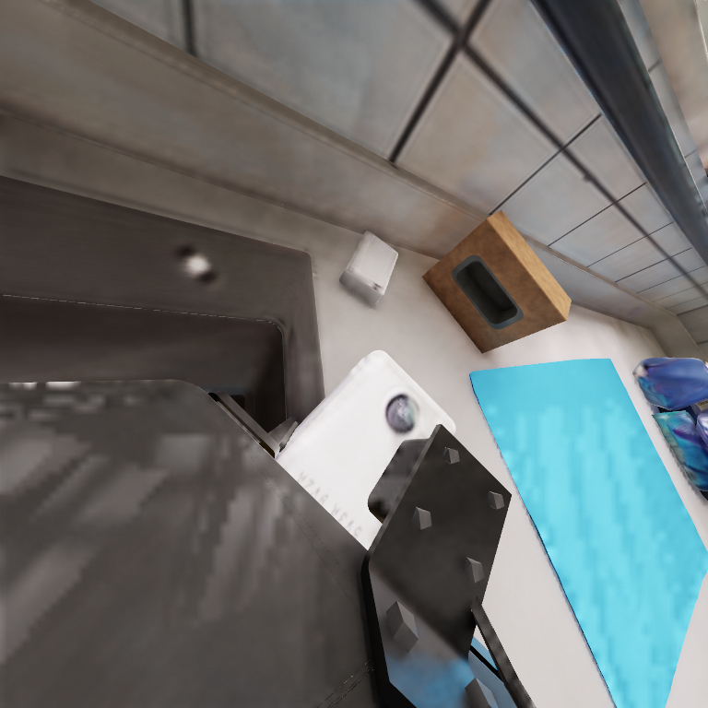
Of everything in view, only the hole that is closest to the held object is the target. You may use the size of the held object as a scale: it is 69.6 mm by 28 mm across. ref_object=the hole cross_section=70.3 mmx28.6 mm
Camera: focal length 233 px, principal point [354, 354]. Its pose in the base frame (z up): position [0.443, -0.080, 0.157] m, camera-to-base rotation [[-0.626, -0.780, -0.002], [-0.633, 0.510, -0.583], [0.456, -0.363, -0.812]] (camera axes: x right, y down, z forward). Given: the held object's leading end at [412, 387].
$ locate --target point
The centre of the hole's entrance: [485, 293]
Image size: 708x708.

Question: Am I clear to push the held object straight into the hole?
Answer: No. Swing the held object's tail end 4° to the right and 16° toward the top of the picture, pivoting on its leading end. Move the held object 2.3 mm to the left and 0.7 mm toward the top of the picture. Then push it straight in.
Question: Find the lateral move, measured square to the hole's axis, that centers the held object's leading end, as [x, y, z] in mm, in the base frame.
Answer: [2.3, 0.0, -0.8]
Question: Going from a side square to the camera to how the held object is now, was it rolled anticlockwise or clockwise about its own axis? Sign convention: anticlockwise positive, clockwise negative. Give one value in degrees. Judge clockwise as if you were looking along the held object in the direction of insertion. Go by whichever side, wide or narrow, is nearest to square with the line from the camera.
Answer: -19
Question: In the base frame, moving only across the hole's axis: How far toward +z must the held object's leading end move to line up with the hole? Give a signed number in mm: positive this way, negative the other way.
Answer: -0.8
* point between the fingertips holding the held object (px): [328, 481]
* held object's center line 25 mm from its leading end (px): [388, 417]
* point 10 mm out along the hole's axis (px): [482, 297]
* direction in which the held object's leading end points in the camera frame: [0.66, -0.67, 0.35]
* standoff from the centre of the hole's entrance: 161.3 mm
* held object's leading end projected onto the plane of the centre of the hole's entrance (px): [487, 295]
